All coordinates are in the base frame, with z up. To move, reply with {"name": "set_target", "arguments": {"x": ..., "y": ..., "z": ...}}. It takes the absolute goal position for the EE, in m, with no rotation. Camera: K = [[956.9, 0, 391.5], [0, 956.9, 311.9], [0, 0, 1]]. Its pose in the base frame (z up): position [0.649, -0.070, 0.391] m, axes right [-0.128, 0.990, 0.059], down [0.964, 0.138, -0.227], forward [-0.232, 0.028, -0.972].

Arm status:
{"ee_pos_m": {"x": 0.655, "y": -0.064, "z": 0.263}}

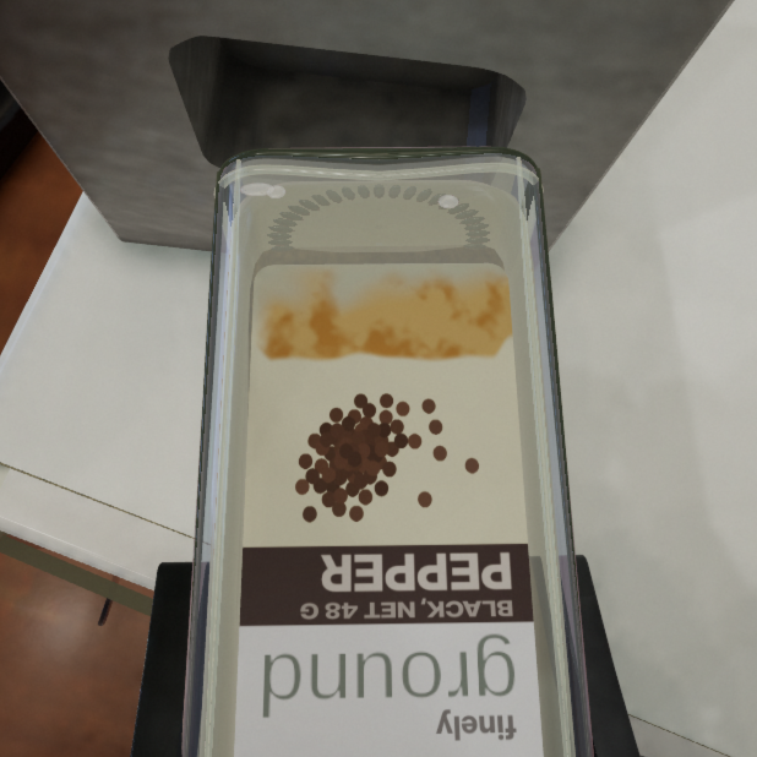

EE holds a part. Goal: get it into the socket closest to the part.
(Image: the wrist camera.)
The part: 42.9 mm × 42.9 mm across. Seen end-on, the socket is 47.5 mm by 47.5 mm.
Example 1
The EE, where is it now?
{"x": 0.655, "y": -0.064, "z": 0.263}

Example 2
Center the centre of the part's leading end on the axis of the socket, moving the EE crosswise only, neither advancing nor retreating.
{"name": "set_target", "arguments": {"x": 0.655, "y": -0.070, "z": 0.263}}

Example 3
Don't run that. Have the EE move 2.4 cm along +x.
{"name": "set_target", "arguments": {"x": 0.679, "y": -0.064, "z": 0.263}}
